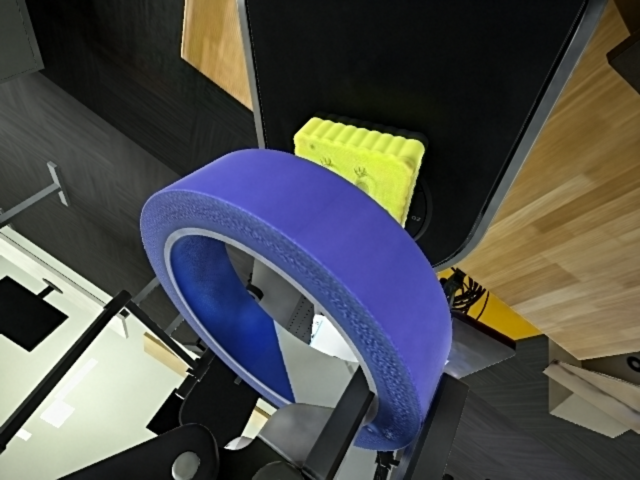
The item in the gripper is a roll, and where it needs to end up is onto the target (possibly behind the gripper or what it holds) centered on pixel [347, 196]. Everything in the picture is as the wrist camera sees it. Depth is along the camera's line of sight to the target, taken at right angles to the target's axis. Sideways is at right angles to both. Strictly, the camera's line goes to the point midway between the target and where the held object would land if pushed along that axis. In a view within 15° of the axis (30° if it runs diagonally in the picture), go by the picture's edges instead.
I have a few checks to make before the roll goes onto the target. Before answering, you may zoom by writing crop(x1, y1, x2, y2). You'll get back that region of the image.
crop(150, 100, 530, 480)
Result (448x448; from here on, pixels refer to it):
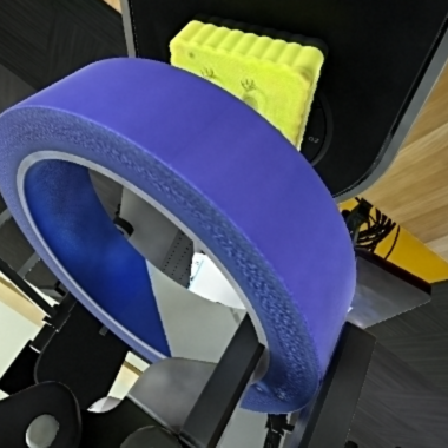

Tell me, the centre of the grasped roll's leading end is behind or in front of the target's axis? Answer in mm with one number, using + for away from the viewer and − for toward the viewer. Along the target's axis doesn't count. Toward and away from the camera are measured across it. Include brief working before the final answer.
Leading end at (180, 220), target at (232, 113)
Gap along the axis ≈ 46.8 mm
Pushed straight on, it lands at (238, 126)
Its miss has a component of 8.4 px away from the viewer
Scale that way ≈ 1.94 px/mm
Offset = 8.4 / 1.94 = 4.3 mm
Answer: +4.3

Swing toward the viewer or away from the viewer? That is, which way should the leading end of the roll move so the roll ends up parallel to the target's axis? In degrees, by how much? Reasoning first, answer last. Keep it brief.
If it were straight, the roll would be seen about 61° from end-on
It's seen about 59° from end-on
Its back end leans 61 - 59 = 2° toward the viewer, so its leading end points away from the viewer
Answer: toward, 2 degrees

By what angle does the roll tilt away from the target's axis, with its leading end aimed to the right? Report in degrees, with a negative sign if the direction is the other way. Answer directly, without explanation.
+8

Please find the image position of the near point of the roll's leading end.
(256, 109)

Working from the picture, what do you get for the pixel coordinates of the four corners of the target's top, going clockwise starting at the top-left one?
(167, 35), (316, 72), (289, 180), (175, 142)

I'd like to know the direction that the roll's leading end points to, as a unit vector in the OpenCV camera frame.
[0.54, -0.56, 0.63]
